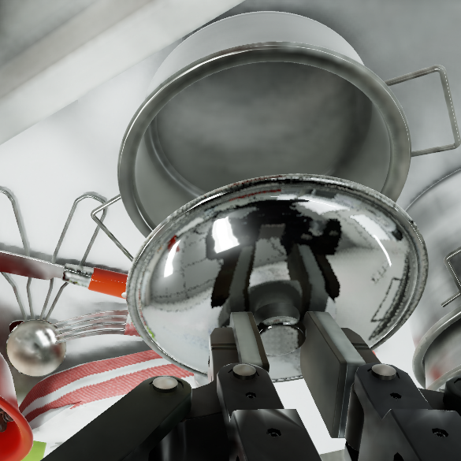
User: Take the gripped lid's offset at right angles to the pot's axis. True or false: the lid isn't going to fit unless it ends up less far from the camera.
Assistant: True
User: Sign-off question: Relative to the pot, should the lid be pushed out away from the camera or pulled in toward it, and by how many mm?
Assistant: In toward the camera, 15 mm
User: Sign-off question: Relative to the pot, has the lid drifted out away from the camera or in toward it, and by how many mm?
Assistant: Out away from the camera, 15 mm
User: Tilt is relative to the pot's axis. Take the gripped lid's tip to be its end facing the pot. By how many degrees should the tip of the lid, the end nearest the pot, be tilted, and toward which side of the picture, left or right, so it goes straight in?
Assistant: 3° to the right
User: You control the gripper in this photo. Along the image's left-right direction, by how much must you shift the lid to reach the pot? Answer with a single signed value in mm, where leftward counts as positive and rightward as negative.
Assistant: +1 mm
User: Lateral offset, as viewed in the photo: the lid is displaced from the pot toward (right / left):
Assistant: Right
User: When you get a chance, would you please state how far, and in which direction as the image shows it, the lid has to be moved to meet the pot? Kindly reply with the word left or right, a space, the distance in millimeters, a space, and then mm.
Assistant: left 1 mm
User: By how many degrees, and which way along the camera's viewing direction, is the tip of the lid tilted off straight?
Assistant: 4° away from the camera
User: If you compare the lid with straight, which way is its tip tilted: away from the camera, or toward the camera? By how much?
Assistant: Away from the camera, 4 degrees
